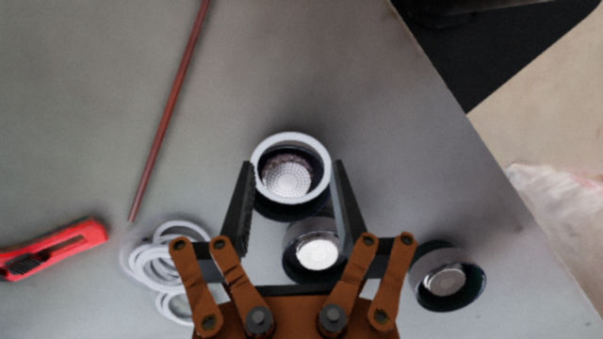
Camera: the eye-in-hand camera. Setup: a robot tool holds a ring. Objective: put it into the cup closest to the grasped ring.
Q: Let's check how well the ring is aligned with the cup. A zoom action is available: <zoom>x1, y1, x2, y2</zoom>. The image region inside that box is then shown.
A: <zoom>200, 60, 390, 250</zoom>
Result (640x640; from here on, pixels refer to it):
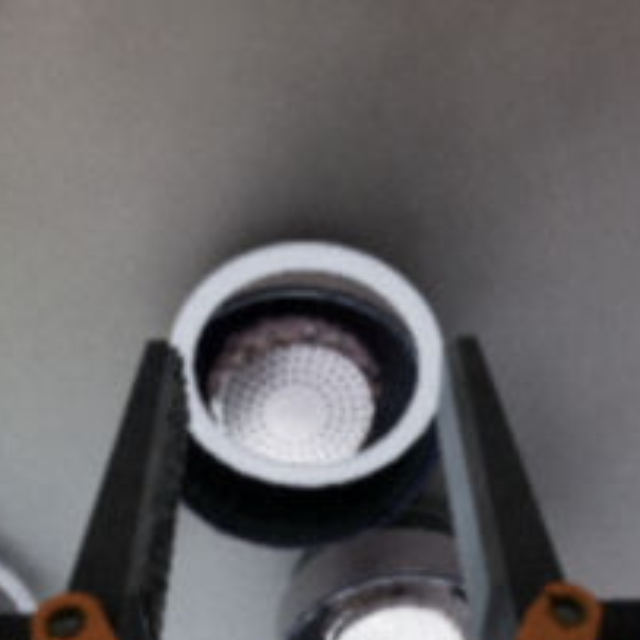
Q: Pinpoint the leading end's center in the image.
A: x=306, y=370
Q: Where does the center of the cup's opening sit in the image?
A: x=295, y=427
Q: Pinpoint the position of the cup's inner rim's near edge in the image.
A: x=294, y=292
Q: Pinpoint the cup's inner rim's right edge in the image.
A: x=438, y=425
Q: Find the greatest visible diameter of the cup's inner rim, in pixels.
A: 286 px
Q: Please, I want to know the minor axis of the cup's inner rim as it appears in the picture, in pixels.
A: 251 px
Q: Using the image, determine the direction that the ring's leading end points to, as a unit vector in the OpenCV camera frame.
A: [-0.02, -0.50, 0.87]
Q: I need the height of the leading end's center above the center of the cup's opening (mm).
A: 4.9 mm
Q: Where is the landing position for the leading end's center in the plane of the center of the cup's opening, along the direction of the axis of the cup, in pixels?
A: x=306, y=360
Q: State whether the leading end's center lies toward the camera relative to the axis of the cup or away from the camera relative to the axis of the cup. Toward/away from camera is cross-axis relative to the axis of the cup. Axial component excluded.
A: toward
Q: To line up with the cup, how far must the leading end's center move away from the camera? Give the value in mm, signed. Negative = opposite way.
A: 16.7
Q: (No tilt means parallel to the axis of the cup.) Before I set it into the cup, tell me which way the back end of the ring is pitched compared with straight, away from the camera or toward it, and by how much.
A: Away from the camera by 5°
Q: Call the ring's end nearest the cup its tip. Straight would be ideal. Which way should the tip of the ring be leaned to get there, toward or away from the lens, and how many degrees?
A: Away from the lens, 5°
